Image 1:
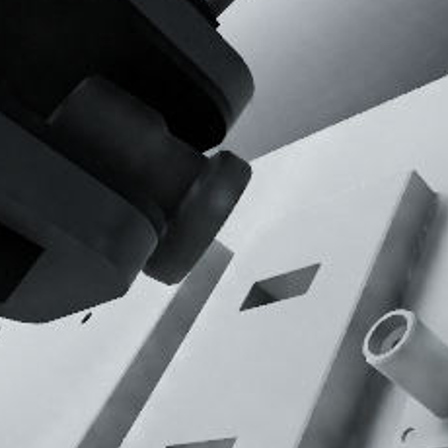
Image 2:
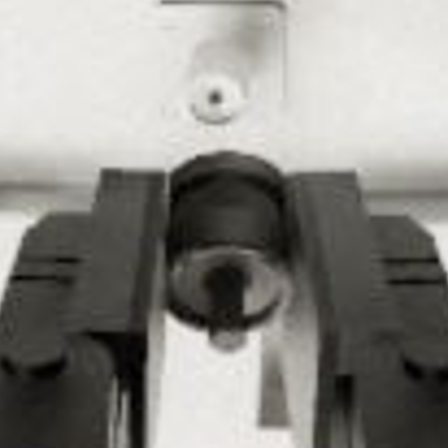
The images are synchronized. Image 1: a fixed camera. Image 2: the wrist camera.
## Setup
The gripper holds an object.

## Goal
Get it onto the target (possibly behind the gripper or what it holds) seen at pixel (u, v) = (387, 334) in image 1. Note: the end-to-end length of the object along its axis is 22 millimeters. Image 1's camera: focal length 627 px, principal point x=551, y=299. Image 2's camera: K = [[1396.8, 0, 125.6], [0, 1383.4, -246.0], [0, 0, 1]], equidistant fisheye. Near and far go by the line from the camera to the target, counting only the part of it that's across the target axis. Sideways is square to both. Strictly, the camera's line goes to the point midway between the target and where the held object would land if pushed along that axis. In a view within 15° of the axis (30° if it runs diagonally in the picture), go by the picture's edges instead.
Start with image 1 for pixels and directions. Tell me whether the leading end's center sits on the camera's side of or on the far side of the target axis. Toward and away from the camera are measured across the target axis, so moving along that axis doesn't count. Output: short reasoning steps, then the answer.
Image 1: leading end at x=214, y=226, target at x=387, y=334
Image 2: leading end at x=226, y=200, target at x=215, y=103
Let g be the gap along the axis, d the offset away from image 1's camera, and s the offset downward in image 1
s ≈ 3.1 mm
In image 1 it looks 20.3 mm out along the axis: 0.83 g + 0.55 d - 0.01 s = 20.3
In image 2 it looks 10.5 mm out along the axis: 0.34 g + 0.8 d + 0.49 s = 10.5
Solving: g = 23.7 mm, d = 1.1 mm
Final answer: Far side

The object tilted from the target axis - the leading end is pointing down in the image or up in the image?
Up

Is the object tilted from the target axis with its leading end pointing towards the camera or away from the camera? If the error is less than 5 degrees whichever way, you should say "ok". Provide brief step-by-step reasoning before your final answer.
If it were straight, the object would be seen about 73° from end-on
It's seen about 85° from end-on
Its back end leans 85 - 73 = 12° away from the camera, so its leading end points towards the camera
Final answer: Towards

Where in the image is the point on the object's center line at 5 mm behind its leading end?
x=164, y=198

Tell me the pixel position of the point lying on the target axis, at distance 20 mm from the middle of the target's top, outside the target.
x=266, y=230

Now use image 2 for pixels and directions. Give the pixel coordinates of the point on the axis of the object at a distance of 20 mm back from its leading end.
x=226, y=328

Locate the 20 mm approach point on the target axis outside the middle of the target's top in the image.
x=209, y=164

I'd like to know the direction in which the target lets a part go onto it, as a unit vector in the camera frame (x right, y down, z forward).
[0.09, -0.10, 0.99]

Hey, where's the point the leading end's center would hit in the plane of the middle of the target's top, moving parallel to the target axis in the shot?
x=230, y=123

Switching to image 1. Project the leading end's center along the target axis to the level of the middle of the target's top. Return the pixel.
x=367, y=350
